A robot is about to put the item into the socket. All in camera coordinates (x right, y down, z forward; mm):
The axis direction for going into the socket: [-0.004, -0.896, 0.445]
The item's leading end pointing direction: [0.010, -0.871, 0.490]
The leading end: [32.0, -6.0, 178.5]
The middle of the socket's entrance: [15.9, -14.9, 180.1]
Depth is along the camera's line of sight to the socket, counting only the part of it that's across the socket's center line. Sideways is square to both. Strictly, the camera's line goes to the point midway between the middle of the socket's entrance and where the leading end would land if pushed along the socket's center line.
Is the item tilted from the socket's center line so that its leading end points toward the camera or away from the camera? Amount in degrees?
3° away

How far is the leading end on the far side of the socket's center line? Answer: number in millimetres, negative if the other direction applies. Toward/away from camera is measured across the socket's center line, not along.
5.0

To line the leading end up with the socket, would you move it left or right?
left
